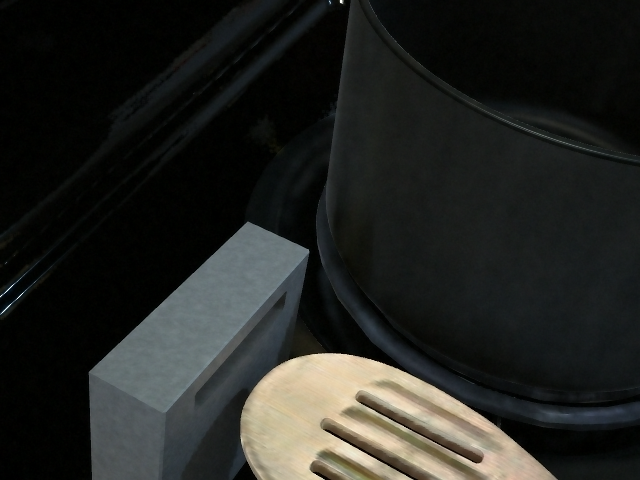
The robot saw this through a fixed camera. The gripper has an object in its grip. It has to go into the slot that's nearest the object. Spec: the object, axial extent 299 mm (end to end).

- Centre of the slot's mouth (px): (242, 350)
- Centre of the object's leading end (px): (255, 390)
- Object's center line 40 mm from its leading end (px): (385, 457)
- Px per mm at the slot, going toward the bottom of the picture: 3.7
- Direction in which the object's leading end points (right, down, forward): [-0.88, -0.39, 0.28]
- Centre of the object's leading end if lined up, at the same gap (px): (262, 360)
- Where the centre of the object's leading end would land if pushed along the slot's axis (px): (236, 380)
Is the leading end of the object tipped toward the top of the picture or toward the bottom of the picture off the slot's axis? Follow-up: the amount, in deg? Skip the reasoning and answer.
0°
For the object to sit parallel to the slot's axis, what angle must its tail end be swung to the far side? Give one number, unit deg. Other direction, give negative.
1
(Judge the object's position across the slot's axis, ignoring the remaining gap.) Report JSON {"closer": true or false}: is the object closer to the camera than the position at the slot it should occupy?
{"closer": false}
